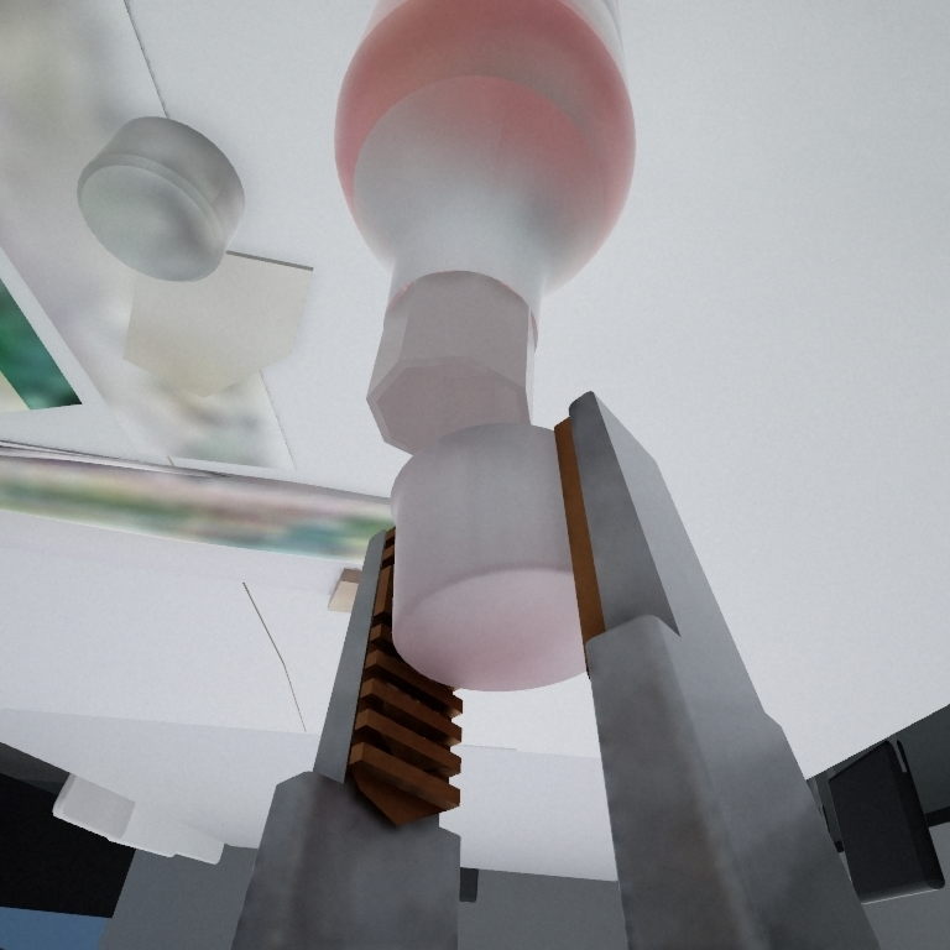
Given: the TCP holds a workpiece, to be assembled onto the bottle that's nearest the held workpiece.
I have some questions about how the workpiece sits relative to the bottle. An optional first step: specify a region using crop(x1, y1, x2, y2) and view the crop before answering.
crop(270, 290, 780, 800)
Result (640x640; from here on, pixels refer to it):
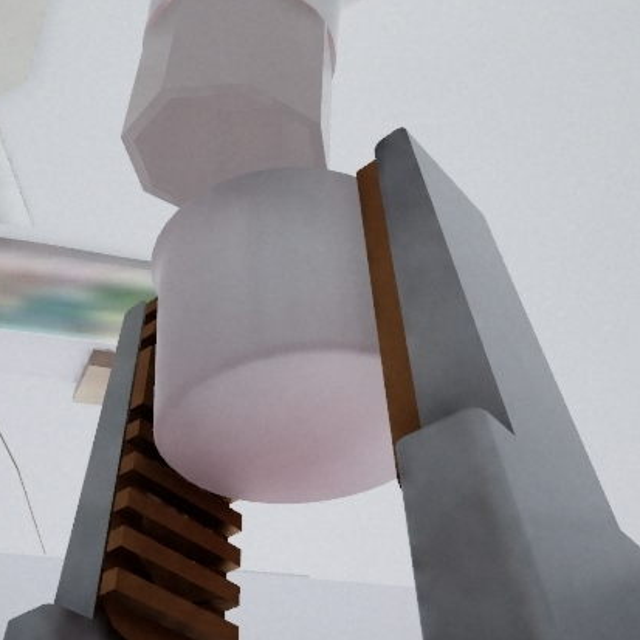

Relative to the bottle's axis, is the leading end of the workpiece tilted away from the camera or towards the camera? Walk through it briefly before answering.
If it were straight, the workpiece would be seen about 55° from end-on
It's seen about 48° from end-on
Its rear end leans 55 - 48 = 7° towards the camera, so its leading end points away from the camera
Answer: away

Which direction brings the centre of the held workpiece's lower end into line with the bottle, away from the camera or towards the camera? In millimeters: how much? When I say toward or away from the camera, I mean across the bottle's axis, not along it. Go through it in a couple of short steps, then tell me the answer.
Leading end at (285, 268), bottle at (225, 159)
Gap along the axis ≈ 8.4 mm
Pushed straight on, it lands at (289, 213)
Its miss has a component of 47.3 px away from the camera
Scale that way ≈ 5.41 px/mm
Offset = 47.3 / 5.41 = 8.7 mm
Answer: 8.7 mm towards

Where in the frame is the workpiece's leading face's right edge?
(416, 269)

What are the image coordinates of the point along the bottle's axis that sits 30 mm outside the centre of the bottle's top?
(192, 398)

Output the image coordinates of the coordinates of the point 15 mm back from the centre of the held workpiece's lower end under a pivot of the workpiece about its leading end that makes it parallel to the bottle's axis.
(277, 384)

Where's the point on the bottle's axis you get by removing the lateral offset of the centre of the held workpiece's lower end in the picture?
(217, 216)
